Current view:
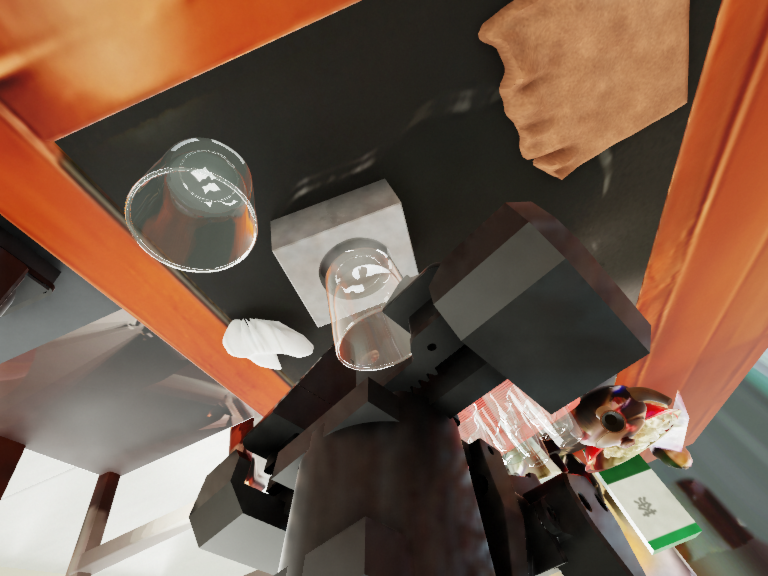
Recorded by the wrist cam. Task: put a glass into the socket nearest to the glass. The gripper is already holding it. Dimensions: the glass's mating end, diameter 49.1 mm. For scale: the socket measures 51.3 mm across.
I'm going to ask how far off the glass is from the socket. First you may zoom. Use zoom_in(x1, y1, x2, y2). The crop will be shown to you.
zoom_in(280, 210, 440, 370)
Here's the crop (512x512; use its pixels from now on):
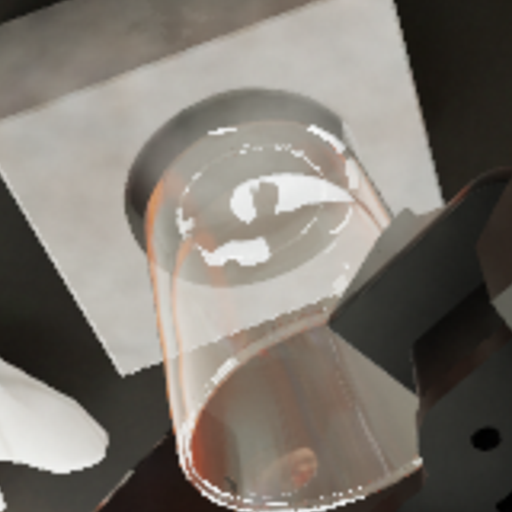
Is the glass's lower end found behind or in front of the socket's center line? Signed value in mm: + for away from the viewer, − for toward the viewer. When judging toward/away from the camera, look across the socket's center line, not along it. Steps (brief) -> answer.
Leading end at (251, 203), socket at (245, 193)
Gap along the axis ≈ 4.2 mm
Pushed straight in, it lands at (247, 191)
Its miss has a component of 1.4 px toward the viewer
Scale that way ≈ 3.74 px/mm
Offset = 1.4 / 3.74 = 0.4 mm
So: -0.4
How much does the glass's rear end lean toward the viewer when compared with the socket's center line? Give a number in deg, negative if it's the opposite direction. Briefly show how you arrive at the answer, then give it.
If it were straight, the glass would be seen about 39° from end-on
It's seen about 44° from end-on
Its rear end leans 44 - 39 = 5° away from the viewer, so its leading end points toward the viewer
So: -5
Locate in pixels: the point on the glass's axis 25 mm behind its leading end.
(284, 286)
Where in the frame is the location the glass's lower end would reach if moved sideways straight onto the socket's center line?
(249, 205)
